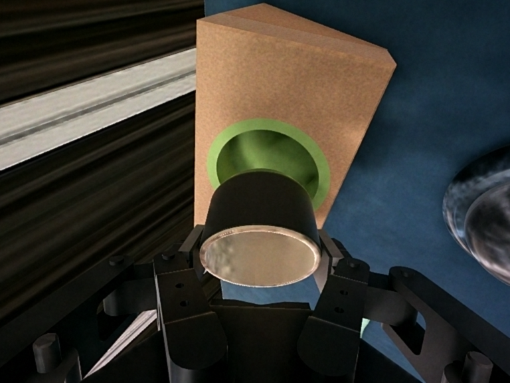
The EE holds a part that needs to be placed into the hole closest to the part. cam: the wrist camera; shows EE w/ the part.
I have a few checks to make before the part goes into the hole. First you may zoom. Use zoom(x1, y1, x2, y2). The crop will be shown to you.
zoom(140, 20, 390, 270)
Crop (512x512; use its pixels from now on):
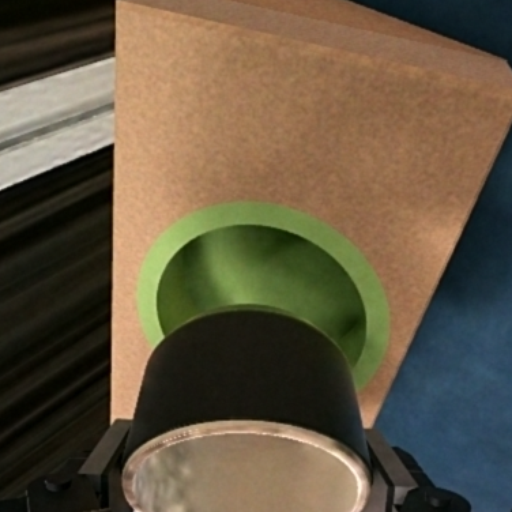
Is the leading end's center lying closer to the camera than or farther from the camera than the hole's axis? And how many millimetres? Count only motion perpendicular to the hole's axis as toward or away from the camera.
farther, 8.8 mm
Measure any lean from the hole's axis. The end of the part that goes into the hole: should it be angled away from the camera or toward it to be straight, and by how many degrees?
Away from the camera, 7°
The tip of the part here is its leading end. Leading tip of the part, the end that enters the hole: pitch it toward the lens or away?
Away
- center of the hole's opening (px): [257, 324]
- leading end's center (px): [248, 363]
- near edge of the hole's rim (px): [290, 232]
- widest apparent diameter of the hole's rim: 215 px
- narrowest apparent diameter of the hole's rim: 173 px
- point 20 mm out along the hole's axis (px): [241, 367]
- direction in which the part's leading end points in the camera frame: [0.03, -0.74, 0.67]
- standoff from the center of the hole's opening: 7.5 mm
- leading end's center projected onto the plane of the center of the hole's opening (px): [254, 348]
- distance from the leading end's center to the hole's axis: 8.9 mm
